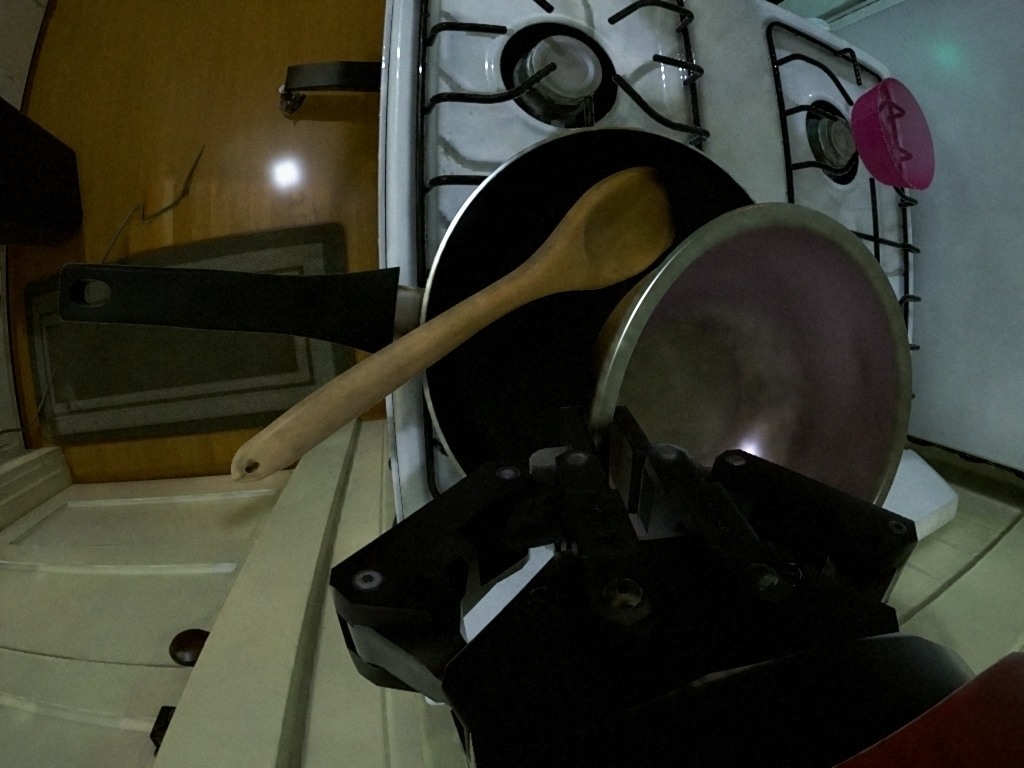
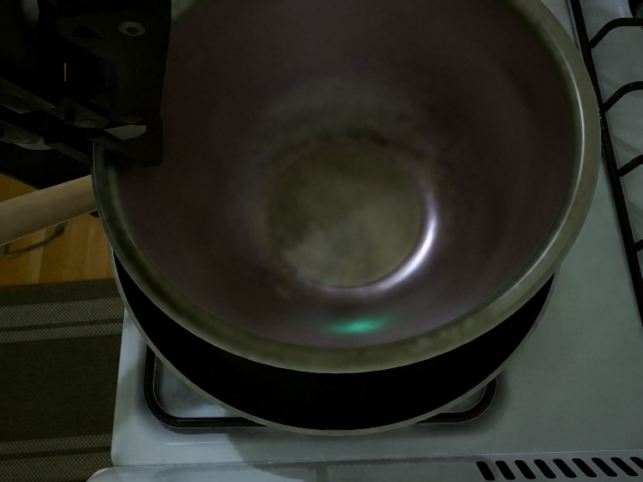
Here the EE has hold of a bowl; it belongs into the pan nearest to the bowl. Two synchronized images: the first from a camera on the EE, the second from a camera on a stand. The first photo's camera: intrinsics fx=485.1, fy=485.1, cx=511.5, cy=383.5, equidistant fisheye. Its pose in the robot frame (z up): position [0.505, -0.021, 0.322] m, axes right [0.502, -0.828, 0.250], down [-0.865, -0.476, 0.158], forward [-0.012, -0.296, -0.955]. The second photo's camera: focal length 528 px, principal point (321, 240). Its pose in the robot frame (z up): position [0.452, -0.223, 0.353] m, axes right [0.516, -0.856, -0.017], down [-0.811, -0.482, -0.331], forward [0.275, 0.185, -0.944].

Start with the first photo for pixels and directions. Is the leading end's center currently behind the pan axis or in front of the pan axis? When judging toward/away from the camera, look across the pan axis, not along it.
Behind

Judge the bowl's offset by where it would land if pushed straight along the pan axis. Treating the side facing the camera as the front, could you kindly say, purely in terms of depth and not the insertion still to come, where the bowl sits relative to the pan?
Behind it

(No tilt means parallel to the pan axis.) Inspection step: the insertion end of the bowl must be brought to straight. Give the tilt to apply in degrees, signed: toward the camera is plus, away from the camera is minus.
3.1°

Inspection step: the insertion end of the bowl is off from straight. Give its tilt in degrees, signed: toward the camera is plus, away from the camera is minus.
-3.1°

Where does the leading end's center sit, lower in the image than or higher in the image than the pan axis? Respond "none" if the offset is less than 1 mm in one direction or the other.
Lower

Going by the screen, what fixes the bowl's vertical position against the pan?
Bring it higher
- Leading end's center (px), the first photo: (682, 395)
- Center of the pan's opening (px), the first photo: (647, 343)
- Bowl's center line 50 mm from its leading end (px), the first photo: (737, 413)
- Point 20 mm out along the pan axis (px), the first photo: (665, 346)
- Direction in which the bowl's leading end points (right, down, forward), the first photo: [-0.20, -0.15, 0.97]
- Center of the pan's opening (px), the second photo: (335, 195)
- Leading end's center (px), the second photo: (344, 213)
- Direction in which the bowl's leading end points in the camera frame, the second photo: [0.07, 0.34, 0.94]
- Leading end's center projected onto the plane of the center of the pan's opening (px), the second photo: (342, 236)
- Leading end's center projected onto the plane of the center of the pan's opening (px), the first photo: (651, 385)

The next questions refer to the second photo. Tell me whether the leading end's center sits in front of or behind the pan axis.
In front

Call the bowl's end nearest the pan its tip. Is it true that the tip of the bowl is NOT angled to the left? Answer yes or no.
yes
